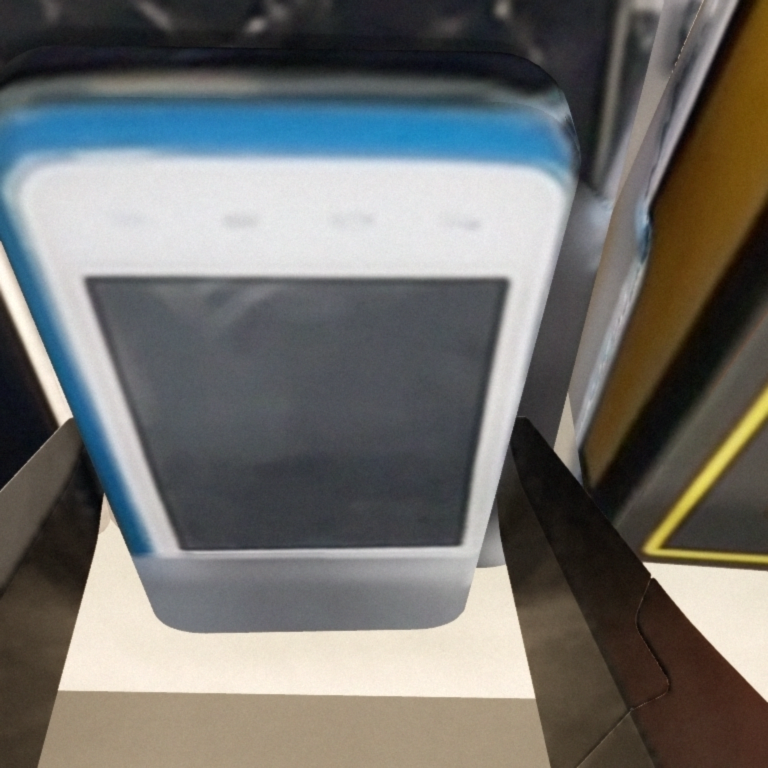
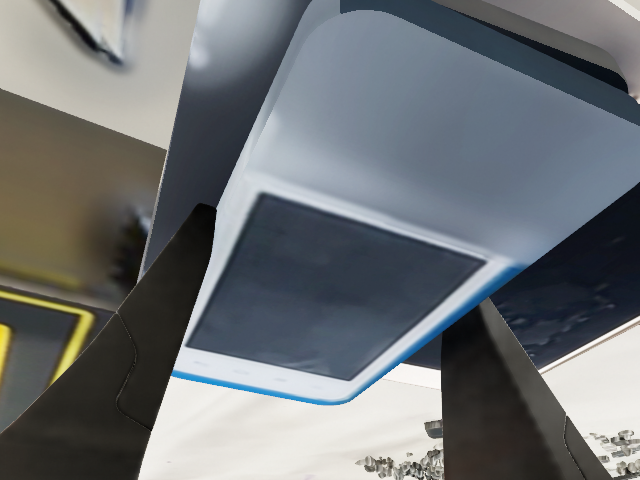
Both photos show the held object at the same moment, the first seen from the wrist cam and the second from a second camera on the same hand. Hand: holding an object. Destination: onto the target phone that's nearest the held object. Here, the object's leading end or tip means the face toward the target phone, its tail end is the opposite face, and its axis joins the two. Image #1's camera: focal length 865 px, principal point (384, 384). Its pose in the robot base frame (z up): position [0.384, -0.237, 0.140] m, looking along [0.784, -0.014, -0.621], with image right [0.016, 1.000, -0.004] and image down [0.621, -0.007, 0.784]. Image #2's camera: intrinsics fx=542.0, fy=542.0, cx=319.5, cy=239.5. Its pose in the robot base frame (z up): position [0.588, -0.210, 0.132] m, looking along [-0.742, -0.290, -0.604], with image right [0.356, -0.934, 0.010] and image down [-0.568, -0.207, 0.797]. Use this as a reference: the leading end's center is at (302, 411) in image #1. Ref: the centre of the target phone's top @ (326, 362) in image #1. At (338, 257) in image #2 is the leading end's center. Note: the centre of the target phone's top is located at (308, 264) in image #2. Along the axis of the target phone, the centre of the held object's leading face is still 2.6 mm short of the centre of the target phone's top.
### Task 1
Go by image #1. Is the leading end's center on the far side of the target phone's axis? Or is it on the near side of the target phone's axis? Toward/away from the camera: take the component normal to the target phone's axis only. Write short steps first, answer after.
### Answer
Image #1: leading end at (302, 411), target phone at (326, 362)
Image #2: leading end at (338, 257), target phone at (308, 264)
Let g be the gap along the axis, d the offset away from image #1's camera, and s the offset to the right in image #1
s ≈ -3.1 mm
In image #1 it looks 7.8 mm out along the axis: 0.77 g + 0.64 d + 0.01 s = 7.8
In image #2 it looks -1.7 mm out along the axis: 0.82 g - 0.51 d - 0.26 s = -1.7
Solving: g = 2.6 mm, d = 9.1 mm
Answer: far side
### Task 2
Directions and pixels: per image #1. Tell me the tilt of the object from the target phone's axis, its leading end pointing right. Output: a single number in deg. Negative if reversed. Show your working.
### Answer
Leading end at (302, 411)
10 mm back along its center line: (300, 465)
If it were straight, that would be at (298, 465)
The difference has a component of 2.6 px right
At about 6.7 px/mm, that's 2.6 / 6.7 = 0.4 mm
Its tail end leans asin(0.4 / 10) = 2° that way, so its leading end points left
Answer: -2
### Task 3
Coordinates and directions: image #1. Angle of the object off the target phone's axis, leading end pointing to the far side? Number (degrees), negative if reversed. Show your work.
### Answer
If it were straight, the object would be seen about 54° from end-on
It's seen about 53° from end-on
Its tail end leans 54 - 53 = 1° to the near side, so its leading end points to the far side
Answer: +1
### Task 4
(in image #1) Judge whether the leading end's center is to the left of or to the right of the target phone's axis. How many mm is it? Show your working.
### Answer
Leading end at (302, 411), target phone at (326, 362)
Gap along the axis ≈ 2.6 mm
Pushed straight on, it lands at (303, 398)
Its miss has a component of 20.3 px left
Scale that way ≈ 6.48 px/mm
Offset = 20.3 / 6.48 = 3.1 mm
Answer: left, 3.1 mm
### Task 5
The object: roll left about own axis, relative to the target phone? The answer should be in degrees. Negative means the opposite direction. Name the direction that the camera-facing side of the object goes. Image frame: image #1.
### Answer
-3
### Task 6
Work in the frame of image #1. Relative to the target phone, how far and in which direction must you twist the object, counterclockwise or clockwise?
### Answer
Twist it 3° counterclockwise.
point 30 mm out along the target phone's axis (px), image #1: (315, 540)
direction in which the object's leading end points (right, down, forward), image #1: [-0.03, -0.78, 0.62]
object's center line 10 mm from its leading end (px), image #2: (338, 293)
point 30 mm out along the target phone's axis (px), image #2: (308, 380)
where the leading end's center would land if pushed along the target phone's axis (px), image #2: (338, 247)
